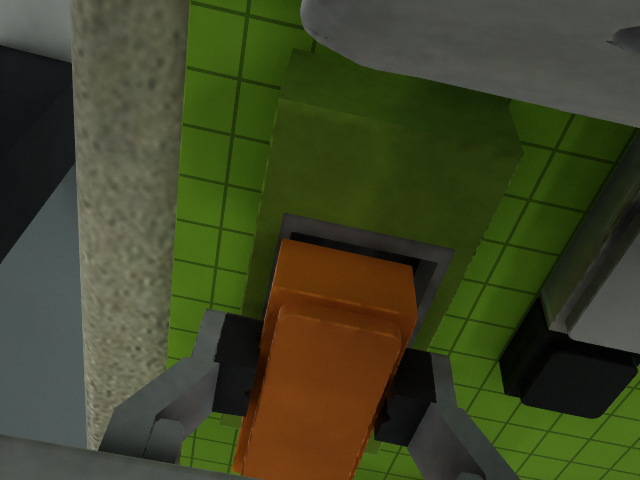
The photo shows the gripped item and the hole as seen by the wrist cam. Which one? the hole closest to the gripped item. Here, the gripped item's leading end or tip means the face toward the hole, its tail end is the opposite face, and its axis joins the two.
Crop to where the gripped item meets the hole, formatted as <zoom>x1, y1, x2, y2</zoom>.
<zoom>120, 90, 510, 480</zoom>
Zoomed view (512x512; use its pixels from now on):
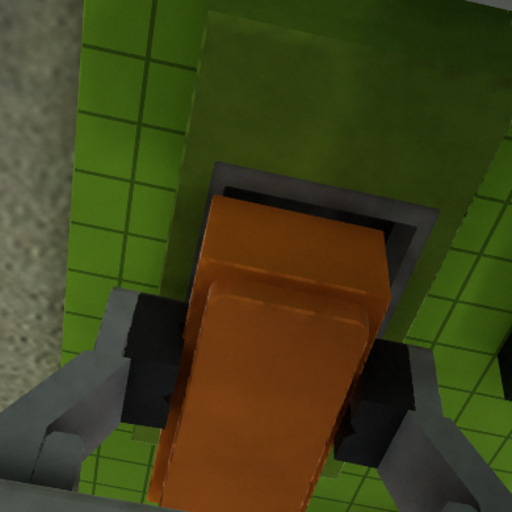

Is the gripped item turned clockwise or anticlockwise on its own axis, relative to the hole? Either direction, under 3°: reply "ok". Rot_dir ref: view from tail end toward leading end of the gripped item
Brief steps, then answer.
Across its leading end, its midline runs from (184, 323) to (337, 354)
Matched to the hole, that would run from (184, 323) to (337, 354)
So it's rolled about 0°
Final answer: ok

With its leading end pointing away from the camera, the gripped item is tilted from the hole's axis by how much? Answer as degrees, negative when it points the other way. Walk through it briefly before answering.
If it were straight, the gripped item would be seen about 49° from end-on
It's seen about 43° from end-on
Its tail end leans 49 - 43 = 6° nearer to the camera, so its leading end points further from the camera
Final answer: +6

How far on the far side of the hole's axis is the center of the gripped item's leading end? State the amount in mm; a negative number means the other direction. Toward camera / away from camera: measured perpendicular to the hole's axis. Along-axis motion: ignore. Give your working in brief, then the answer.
Leading end at (261, 338), hole at (281, 327)
Gap along the axis ≈ 5.6 mm
Pushed straight in, it lands at (263, 318)
Its miss has a component of 7.5 px nearer to the camera
Scale that way ≈ 3.26 px/mm
Offset = 7.5 / 3.26 = 2.3 mm
Final answer: -2.3

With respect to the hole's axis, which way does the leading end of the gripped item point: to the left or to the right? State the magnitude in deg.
Left, 1°

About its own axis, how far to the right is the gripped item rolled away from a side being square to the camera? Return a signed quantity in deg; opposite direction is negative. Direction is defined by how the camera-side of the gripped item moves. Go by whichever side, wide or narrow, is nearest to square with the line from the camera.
+9
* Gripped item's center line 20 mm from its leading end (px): (255, 415)
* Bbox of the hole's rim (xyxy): [174, 185, 417, 436]
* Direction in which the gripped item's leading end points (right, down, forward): [0.06, -0.54, 0.84]
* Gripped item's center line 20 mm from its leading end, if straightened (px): (252, 422)
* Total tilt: 6°
